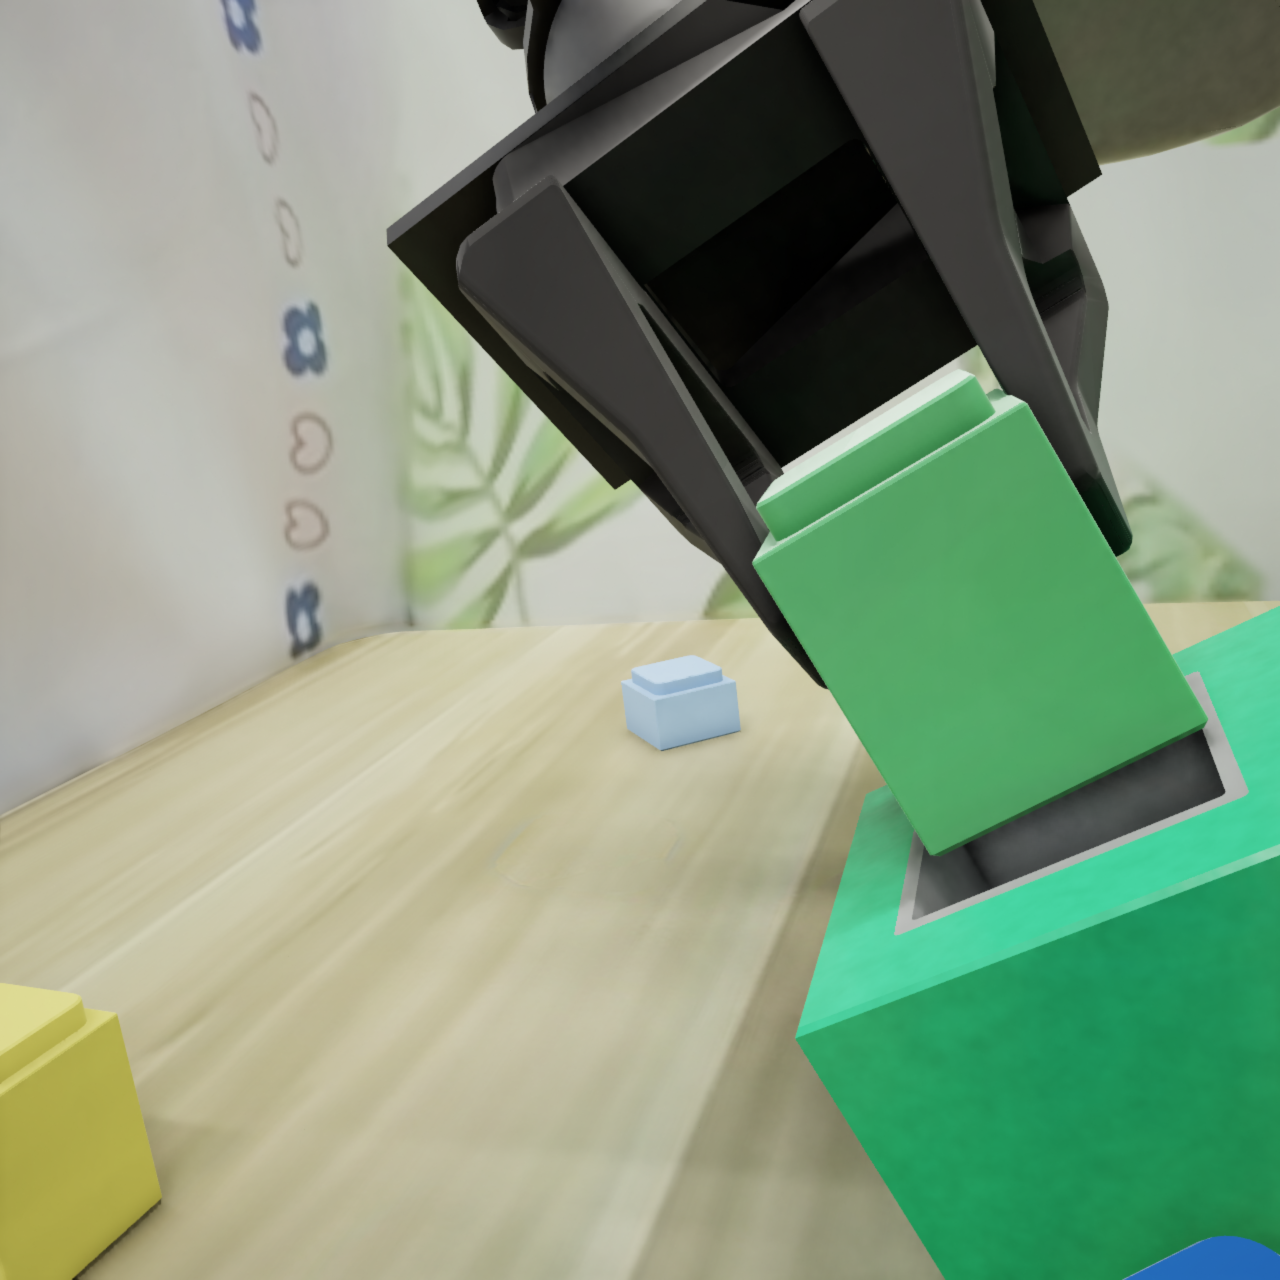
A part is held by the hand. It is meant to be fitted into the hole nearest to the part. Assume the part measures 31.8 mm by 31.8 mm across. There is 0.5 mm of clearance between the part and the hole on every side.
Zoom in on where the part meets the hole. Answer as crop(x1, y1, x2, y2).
crop(530, 320, 1280, 1070)
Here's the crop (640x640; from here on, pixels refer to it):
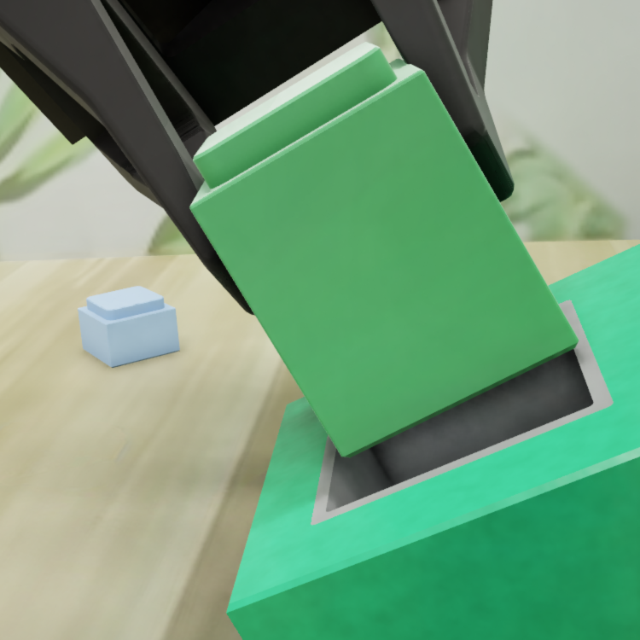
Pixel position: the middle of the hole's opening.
(449, 404)
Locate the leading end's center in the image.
(443, 365)
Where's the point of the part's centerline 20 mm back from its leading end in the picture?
(370, 242)
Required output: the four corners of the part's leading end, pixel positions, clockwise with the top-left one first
(336, 380), (529, 281), (583, 346), (344, 463)
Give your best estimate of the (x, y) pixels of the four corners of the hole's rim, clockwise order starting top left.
(343, 404), (558, 308), (594, 404), (325, 513)
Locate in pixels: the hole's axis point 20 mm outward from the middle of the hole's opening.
(373, 273)
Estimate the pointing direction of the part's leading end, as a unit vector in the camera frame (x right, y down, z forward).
[0.53, 0.84, 0.10]
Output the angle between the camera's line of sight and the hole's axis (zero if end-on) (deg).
69
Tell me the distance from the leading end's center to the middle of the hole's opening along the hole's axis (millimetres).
2
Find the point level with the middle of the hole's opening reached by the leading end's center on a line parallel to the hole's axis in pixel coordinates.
(448, 375)
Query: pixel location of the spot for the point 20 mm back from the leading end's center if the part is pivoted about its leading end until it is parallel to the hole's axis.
(371, 242)
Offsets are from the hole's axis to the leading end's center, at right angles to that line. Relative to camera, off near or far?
Far
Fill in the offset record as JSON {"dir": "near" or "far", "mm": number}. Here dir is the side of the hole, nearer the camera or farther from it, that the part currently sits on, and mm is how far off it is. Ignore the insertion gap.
{"dir": "far", "mm": 10}
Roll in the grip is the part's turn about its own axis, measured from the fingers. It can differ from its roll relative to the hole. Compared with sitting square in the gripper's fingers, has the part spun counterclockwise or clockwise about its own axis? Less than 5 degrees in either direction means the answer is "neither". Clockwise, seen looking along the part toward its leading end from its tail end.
neither
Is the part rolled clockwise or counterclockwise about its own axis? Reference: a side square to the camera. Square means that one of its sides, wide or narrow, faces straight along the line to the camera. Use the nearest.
Clockwise
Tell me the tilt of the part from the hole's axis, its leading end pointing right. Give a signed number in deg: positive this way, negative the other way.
1
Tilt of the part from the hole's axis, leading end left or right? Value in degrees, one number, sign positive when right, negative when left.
1
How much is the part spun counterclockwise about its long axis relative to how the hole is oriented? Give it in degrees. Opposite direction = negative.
7
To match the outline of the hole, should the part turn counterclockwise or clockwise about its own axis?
Clockwise
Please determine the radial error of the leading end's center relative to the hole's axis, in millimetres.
10
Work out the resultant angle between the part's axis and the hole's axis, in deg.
1
